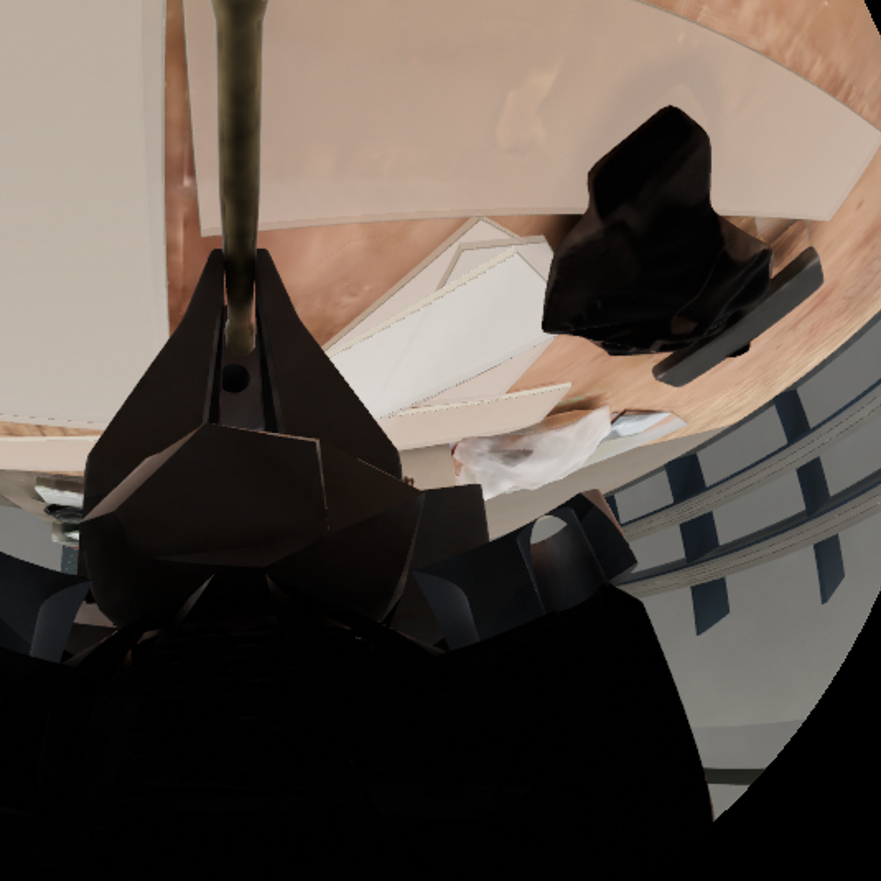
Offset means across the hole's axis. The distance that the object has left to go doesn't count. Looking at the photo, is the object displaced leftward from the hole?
No
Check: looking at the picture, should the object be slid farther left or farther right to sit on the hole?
Farther left
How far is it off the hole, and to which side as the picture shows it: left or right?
2.3 mm to the right
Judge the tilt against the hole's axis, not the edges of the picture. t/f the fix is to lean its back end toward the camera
true
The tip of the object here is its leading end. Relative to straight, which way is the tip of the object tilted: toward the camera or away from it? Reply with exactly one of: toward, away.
toward
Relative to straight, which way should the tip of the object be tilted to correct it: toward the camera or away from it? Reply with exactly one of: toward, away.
away
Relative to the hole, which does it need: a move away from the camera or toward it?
toward
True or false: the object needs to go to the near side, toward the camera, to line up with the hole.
True
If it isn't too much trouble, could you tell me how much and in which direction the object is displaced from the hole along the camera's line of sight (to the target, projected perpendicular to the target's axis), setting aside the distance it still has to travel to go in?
2.6 mm away from the camera
